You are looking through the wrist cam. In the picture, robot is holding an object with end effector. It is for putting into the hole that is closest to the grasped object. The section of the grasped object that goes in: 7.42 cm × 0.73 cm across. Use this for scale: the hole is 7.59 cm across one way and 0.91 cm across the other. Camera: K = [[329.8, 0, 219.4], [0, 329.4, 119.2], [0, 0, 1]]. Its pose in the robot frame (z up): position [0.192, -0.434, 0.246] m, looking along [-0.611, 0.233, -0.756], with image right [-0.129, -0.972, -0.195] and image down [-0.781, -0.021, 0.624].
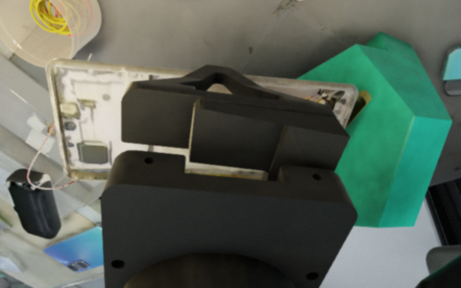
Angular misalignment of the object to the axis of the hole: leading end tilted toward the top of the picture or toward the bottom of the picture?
up
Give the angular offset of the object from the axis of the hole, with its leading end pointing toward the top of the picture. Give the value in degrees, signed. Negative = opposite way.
2
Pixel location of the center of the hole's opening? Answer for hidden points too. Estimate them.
(328, 138)
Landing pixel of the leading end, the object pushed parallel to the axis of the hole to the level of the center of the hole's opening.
(348, 140)
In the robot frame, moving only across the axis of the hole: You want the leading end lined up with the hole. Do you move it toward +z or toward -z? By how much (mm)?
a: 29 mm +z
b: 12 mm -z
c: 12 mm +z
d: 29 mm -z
b
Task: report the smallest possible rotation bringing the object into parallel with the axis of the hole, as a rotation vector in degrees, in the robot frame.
[9, 0, -10]
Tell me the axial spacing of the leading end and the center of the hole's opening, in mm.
8
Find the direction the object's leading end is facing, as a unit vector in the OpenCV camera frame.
[0.99, 0.06, 0.15]
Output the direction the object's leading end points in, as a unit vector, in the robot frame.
[-0.27, -0.92, -0.27]
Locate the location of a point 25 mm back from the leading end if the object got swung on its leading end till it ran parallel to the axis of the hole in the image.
(304, 136)
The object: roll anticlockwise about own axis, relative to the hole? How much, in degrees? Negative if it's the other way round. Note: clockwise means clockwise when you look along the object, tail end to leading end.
13
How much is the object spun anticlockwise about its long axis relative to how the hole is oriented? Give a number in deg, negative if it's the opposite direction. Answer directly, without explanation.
13
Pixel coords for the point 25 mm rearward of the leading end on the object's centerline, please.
(299, 137)
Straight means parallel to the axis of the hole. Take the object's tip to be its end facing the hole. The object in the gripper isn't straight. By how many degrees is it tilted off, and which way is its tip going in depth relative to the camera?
13°, tip toward the camera
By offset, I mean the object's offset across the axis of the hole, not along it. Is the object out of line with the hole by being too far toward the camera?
Yes
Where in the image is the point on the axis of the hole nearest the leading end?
(319, 138)
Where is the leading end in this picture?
(338, 139)
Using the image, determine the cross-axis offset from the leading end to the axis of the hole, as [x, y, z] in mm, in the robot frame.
[-9.5, 10.5, -11.5]
